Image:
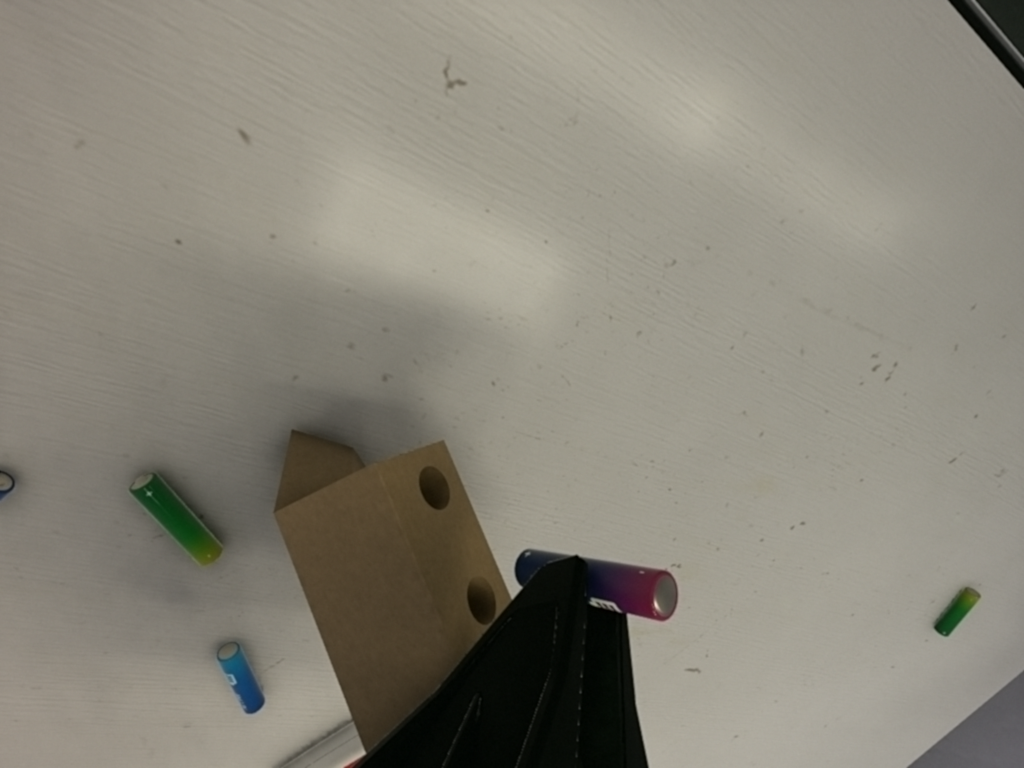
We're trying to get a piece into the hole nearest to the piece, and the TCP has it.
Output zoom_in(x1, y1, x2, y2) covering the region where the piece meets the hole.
zoom_in(340, 410, 650, 720)
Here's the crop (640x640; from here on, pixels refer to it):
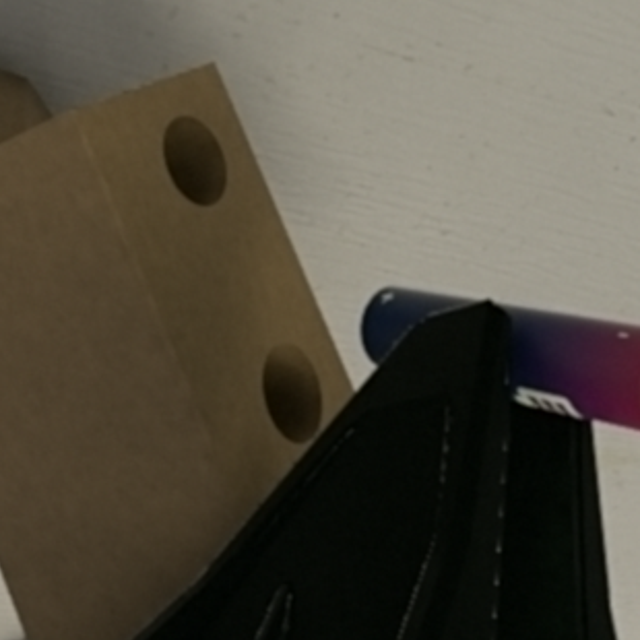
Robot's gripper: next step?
Swing the piece's rear end 18° toward the top of the picture and 20° further from the camera, pivoting on its leading end. Move the piece 5 mm toward the bottom of the picture and 6 mm further from the camera. Then guide it straight in.
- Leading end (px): (380, 324)
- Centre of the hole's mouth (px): (293, 392)
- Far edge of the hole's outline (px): (319, 383)
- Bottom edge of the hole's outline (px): (305, 443)
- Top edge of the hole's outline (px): (280, 342)
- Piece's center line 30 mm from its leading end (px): (560, 360)
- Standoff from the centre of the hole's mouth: 21 mm
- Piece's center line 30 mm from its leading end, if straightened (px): (585, 259)
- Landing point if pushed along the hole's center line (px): (259, 363)
